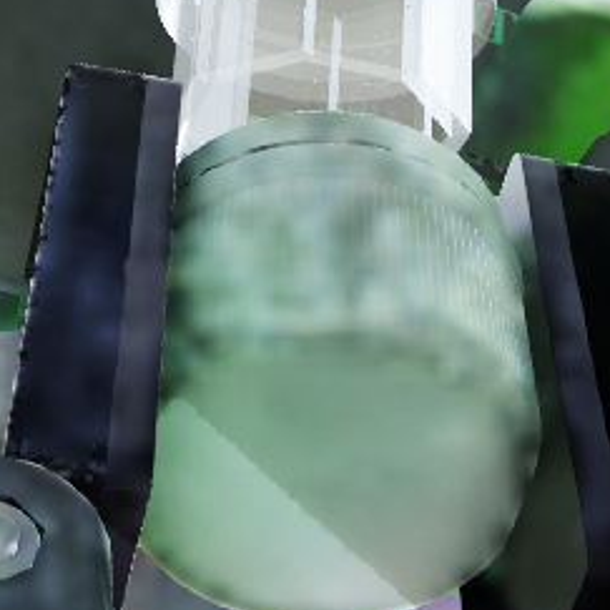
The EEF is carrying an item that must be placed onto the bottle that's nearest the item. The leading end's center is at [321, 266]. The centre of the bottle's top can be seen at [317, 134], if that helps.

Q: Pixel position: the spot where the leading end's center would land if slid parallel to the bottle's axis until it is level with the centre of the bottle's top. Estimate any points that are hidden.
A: [328, 138]

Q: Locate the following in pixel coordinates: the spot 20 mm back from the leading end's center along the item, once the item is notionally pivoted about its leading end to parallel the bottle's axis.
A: [303, 560]

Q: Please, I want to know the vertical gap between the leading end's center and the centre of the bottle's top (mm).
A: 9.9 mm

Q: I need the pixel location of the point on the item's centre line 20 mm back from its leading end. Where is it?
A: [328, 483]

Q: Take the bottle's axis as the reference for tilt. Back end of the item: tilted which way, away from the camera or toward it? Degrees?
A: Toward the camera, 24°

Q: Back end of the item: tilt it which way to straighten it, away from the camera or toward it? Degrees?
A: Away from the camera, 24°

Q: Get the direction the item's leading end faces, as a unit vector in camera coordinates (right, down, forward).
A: [-0.05, -0.55, 0.84]

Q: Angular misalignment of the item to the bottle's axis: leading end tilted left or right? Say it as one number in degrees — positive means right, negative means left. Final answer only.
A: -3

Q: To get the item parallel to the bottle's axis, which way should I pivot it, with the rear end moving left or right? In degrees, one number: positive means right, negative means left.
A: -3

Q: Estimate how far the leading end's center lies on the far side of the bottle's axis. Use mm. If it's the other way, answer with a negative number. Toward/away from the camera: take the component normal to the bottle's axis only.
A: +0.5

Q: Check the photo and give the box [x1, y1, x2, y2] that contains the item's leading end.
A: [129, 108, 509, 408]
